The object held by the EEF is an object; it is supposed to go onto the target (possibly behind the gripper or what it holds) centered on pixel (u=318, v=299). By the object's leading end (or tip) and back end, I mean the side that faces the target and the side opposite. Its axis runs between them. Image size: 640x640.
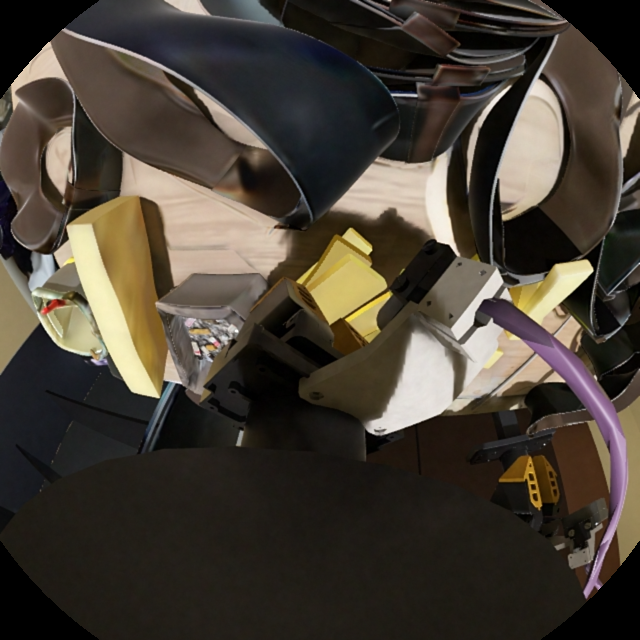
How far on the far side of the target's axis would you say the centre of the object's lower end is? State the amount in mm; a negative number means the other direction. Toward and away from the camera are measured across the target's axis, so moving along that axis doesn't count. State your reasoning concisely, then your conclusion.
Leading end at [317, 303], target at [318, 299]
Gap along the axis ≈ 8.4 mm
Pushed straight on, it lands at [318, 296]
Its miss has a component of 2.9 px to the near side
Scale that way ≈ 1.06 px/mm
Offset = 2.9 / 1.06 = 2.7 mm
Final answer: -2.7
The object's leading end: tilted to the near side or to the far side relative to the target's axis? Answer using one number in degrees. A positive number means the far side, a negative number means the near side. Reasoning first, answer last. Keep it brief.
Leading end at [317, 303]
10 mm back along its center line: [316, 312]
If it were straight, that would be at [316, 311]
The difference has a component of 0.2 px to the far side
At about 1.1 px/mm, that's 0.2 / 1.1 = 0.2 mm
Its back end leans asin(0.2 / 10) = 1° that way, so its leading end points to the near side
Final answer: -1
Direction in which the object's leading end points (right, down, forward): [0.11, -0.67, 0.74]
